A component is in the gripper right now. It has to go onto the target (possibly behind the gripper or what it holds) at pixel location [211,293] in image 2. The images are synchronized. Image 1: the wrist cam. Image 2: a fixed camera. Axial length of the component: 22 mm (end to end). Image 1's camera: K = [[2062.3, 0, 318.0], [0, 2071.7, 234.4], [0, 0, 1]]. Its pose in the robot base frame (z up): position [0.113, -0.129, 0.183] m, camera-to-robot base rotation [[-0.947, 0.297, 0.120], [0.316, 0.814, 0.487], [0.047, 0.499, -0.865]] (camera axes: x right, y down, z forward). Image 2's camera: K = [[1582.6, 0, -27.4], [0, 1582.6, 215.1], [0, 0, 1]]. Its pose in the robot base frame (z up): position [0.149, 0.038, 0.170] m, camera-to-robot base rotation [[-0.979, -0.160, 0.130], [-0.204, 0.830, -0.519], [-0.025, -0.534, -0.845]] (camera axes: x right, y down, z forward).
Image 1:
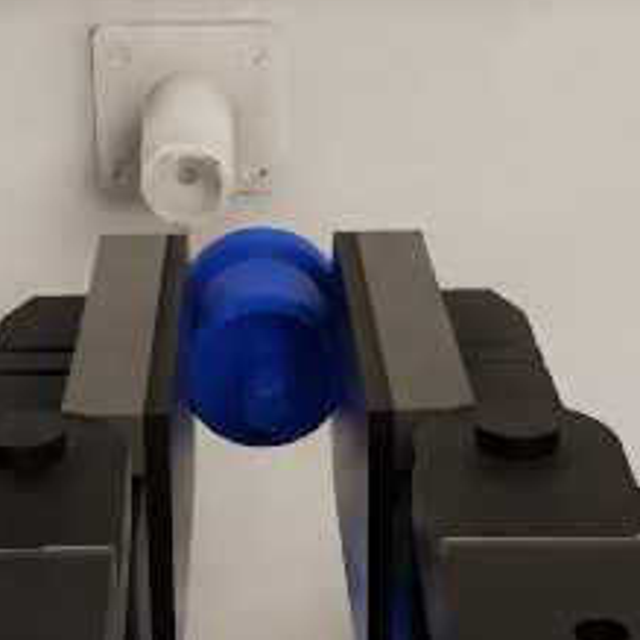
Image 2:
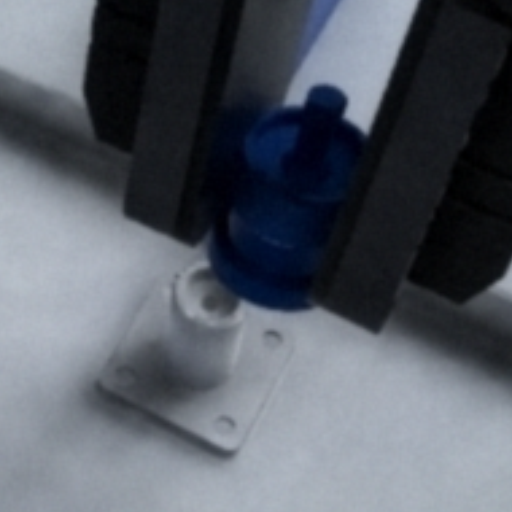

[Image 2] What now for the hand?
Swing the component's back end 2.1° left and 10.2° to the near side, pivoting on its leading end. Shift the component 5 mm left and 4 mm to the far side. Then push it straight on.
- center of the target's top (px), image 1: [186, 187]
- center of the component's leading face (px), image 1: [261, 303]
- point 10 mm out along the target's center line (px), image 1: [185, 244]
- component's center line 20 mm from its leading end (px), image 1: [264, 403]
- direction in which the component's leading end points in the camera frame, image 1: [-0.04, -0.33, 0.94]
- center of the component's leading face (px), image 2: [276, 258]
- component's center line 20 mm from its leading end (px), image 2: [324, 109]
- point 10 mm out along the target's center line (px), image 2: [222, 244]
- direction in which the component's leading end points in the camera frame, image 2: [-0.06, 0.66, 0.75]
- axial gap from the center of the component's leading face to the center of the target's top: 16 mm
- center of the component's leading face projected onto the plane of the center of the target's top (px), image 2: [255, 336]
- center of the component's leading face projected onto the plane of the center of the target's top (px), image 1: [256, 209]
